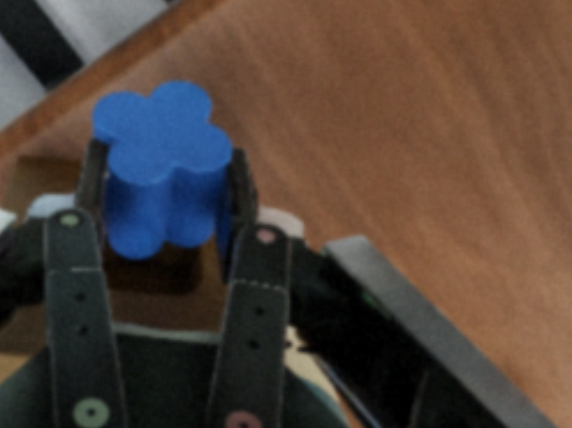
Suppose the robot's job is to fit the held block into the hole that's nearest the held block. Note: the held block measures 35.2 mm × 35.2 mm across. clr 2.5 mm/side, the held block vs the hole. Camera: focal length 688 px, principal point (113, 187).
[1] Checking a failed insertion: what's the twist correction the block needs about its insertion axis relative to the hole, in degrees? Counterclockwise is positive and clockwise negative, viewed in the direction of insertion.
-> -20.2°
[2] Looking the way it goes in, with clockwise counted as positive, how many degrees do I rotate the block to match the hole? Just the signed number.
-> +20.2
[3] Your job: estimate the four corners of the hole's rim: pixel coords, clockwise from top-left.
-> (91, 212), (200, 221), (204, 298), (78, 286)
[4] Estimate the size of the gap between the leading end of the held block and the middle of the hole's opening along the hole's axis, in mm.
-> 19.0 mm
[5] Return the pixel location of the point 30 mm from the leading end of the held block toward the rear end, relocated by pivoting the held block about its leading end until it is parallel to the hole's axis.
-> (161, 129)
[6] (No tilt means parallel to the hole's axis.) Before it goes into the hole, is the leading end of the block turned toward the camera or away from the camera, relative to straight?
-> away
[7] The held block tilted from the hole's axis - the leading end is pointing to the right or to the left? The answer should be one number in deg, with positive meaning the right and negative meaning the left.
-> +0.4
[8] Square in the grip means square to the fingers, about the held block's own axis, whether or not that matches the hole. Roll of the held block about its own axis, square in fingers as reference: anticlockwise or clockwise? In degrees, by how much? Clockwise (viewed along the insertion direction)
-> anticlockwise, 19.7°
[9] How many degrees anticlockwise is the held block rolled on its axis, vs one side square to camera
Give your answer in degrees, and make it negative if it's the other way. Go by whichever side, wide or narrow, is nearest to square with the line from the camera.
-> +21.5
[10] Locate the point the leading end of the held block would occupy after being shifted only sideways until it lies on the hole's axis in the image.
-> (148, 207)
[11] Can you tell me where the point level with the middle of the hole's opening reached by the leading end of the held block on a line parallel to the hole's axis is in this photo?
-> (149, 252)
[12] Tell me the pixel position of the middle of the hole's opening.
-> (143, 252)
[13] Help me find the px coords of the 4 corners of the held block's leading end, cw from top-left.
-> (88, 178), (187, 157), (222, 240), (115, 266)
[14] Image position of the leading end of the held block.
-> (153, 208)
